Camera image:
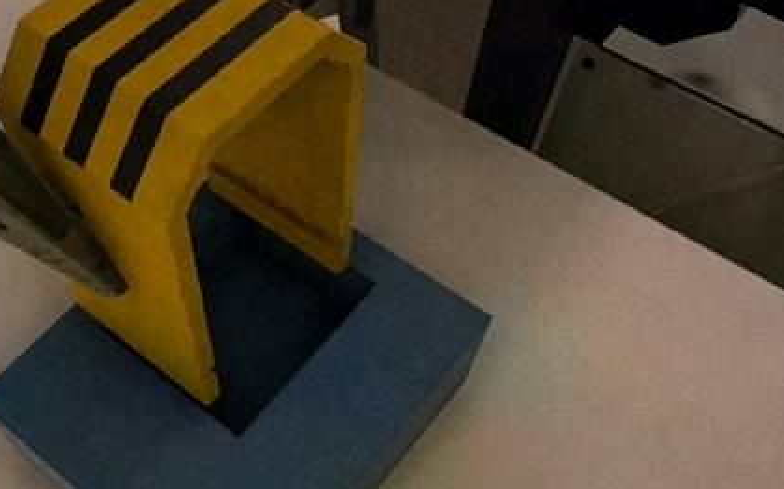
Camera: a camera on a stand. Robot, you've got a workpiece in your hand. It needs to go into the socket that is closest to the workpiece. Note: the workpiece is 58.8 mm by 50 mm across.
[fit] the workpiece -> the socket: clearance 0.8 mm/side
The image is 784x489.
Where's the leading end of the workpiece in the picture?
[214, 284]
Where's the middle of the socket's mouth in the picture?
[239, 305]
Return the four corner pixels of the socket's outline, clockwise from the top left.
[99, 328], [239, 192], [377, 283], [238, 437]
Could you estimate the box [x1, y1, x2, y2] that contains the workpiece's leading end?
[78, 178, 349, 407]
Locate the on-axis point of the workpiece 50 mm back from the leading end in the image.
[194, 161]
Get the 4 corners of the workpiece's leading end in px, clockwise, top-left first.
[78, 304], [219, 178], [349, 263], [207, 407]
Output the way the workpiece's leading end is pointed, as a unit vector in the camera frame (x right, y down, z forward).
[0.06, 0.49, 0.87]
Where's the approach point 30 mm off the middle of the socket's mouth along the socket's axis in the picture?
[232, 244]
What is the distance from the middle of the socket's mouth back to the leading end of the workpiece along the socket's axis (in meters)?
0.0029 m
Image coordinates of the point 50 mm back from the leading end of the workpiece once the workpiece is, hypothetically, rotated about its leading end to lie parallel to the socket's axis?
[196, 167]
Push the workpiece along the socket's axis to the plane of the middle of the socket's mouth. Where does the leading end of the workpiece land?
[214, 289]
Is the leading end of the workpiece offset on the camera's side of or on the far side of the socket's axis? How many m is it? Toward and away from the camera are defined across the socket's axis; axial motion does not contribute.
far side, 0.0064 m
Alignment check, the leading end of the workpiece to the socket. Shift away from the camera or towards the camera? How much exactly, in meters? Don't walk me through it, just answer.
towards, 0.0064 m
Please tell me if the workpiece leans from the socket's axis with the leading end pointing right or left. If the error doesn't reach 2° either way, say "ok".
ok
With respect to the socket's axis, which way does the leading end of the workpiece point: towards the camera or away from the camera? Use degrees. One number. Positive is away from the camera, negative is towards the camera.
-2
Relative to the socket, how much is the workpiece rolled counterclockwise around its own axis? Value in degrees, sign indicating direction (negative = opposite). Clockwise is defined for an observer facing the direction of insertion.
-1
